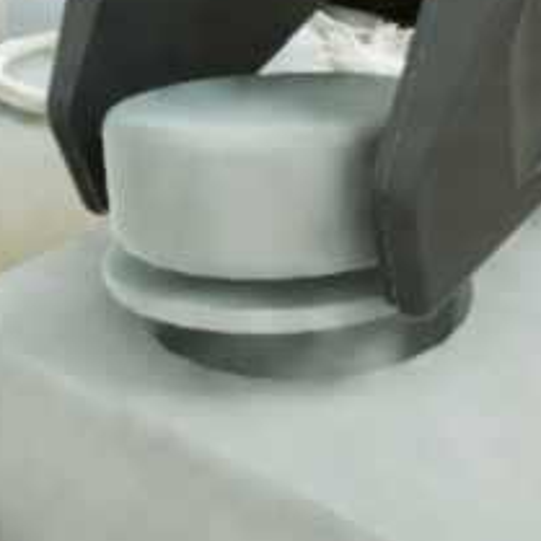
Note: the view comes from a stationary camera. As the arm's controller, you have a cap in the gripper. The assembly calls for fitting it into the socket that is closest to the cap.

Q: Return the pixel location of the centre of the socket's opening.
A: [302, 280]
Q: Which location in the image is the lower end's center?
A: [282, 259]
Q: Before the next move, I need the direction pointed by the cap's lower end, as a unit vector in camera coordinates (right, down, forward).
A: [0.05, 0.96, 0.29]
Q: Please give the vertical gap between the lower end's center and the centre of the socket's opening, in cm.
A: 0.5 cm
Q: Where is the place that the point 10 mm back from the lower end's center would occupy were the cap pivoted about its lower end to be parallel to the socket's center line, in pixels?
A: [280, 149]
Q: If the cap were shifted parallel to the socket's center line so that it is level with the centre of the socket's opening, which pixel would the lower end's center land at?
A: [283, 305]
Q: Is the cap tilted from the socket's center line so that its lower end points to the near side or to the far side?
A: near side
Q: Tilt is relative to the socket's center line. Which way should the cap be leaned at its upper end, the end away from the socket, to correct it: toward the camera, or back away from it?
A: Toward the camera
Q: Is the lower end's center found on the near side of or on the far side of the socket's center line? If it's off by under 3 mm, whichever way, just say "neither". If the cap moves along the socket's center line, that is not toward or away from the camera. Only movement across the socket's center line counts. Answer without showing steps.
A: near side
